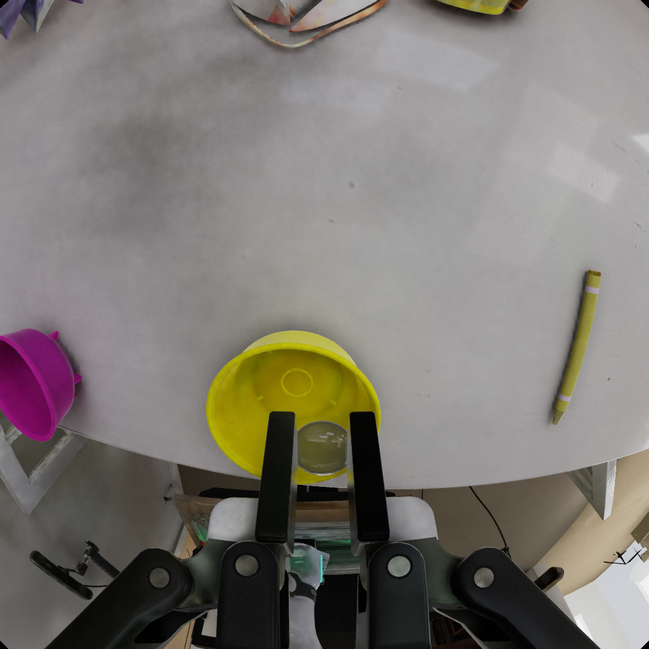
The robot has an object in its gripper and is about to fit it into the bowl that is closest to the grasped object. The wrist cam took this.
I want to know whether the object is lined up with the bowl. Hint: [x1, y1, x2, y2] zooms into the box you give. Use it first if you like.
[160, 200, 560, 600]
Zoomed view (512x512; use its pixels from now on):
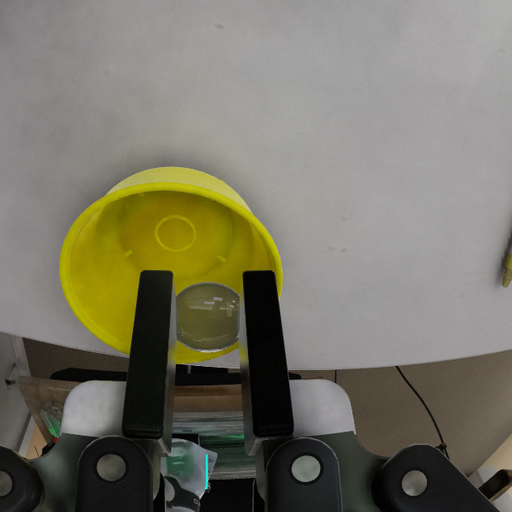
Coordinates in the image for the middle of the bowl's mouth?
(169, 289)
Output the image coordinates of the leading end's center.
(207, 312)
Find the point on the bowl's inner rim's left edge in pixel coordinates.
(65, 280)
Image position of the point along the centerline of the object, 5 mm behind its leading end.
(208, 322)
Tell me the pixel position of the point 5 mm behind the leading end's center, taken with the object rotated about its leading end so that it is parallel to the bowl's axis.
(208, 325)
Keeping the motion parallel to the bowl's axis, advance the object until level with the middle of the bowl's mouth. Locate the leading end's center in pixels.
(207, 297)
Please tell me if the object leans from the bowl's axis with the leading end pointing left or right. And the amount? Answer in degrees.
1 degree right
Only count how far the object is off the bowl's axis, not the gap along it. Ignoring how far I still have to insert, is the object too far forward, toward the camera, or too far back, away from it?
It's too far back.
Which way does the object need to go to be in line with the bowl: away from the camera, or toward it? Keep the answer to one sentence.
It needs to go toward the camera.
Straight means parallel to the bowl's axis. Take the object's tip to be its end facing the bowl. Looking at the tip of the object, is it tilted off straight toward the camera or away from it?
Away
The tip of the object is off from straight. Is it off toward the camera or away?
away
